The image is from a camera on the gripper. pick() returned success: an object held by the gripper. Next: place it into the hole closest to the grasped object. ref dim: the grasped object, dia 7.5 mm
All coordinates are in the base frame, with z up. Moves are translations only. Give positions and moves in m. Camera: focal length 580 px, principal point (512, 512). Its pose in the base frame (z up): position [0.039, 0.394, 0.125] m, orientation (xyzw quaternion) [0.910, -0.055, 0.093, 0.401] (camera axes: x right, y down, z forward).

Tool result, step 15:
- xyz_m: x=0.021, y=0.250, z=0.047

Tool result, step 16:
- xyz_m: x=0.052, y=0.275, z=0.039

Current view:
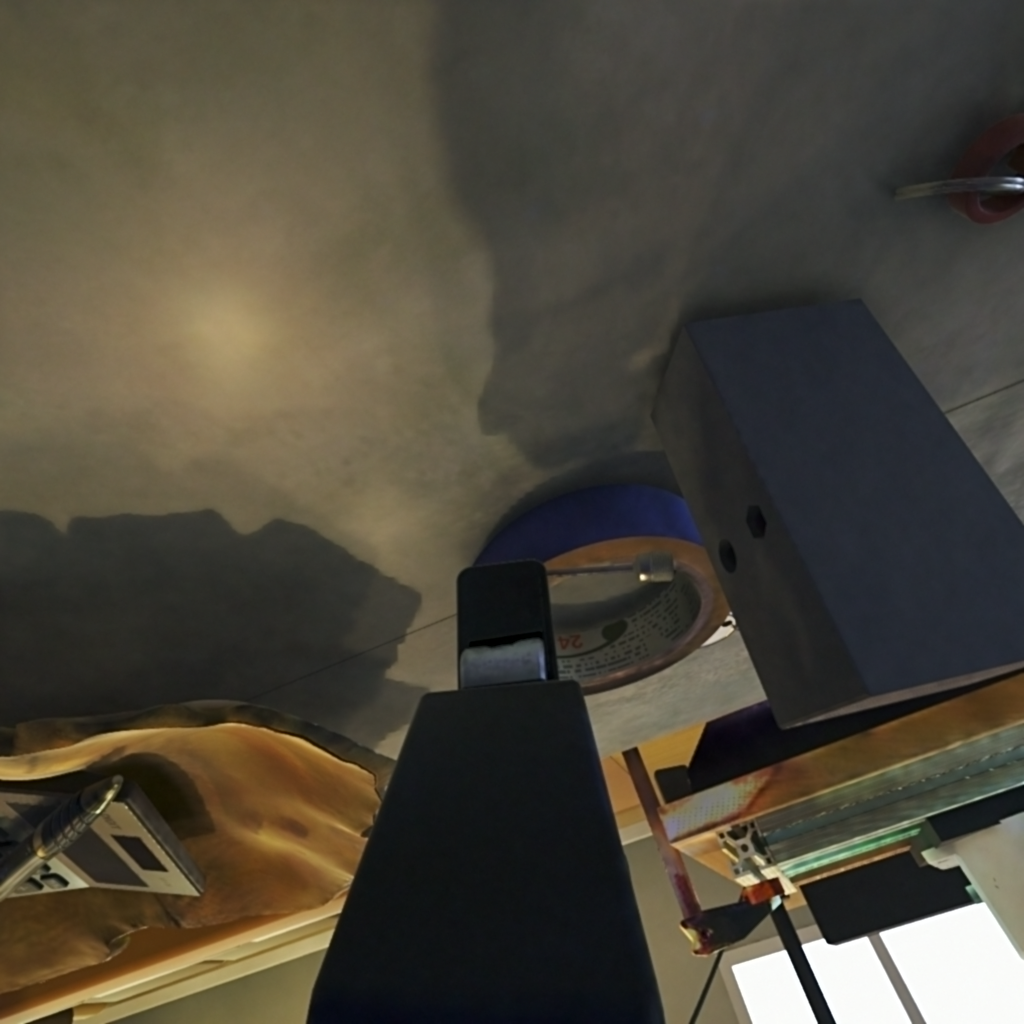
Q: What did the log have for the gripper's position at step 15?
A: x=0.021, y=0.250, z=0.047
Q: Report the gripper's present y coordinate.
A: 0.275 m
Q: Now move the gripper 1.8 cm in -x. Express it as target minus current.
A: x=-0.018, y=0.000, z=0.000
